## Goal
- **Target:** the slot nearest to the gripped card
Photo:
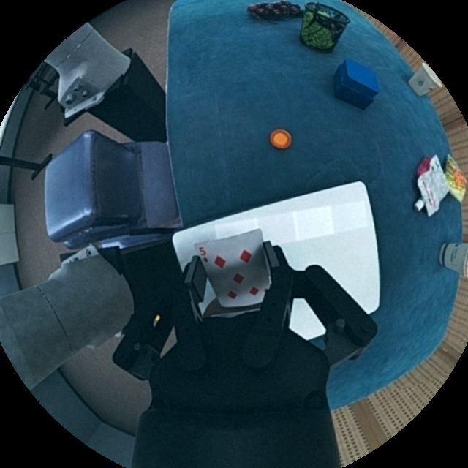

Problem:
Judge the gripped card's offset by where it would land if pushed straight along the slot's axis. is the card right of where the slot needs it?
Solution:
yes
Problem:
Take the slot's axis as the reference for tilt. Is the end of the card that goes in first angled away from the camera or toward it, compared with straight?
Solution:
away
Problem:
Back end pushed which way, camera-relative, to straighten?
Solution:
Away from the camera.
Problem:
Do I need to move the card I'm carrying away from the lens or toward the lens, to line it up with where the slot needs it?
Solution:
I need to move it toward the lens.
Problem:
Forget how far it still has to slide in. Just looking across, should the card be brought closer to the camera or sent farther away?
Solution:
closer
